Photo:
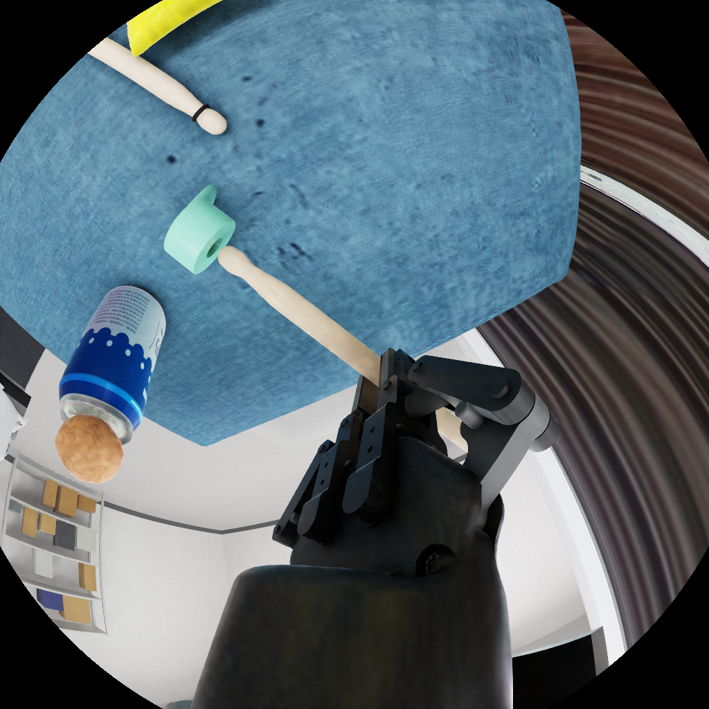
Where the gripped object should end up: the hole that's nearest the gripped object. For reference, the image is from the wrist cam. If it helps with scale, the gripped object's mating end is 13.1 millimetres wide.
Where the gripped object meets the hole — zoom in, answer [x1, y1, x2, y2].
[170, 220, 290, 340]
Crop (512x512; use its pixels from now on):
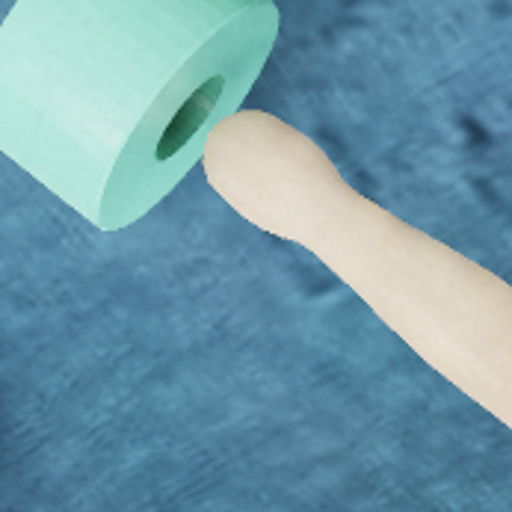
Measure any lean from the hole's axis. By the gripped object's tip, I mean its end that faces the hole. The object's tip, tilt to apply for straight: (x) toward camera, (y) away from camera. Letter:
x
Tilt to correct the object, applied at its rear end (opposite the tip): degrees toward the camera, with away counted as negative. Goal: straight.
-8°
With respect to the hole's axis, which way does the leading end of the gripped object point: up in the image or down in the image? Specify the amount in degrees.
0 degrees
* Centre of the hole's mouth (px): (190, 117)
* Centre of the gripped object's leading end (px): (215, 131)
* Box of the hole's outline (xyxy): [155, 74, 224, 161]
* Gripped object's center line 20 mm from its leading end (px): (324, 214)
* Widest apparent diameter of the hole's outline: 108 px
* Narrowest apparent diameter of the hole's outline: 28 px
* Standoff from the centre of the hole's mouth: 4 mm
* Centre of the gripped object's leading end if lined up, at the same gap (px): (210, 133)
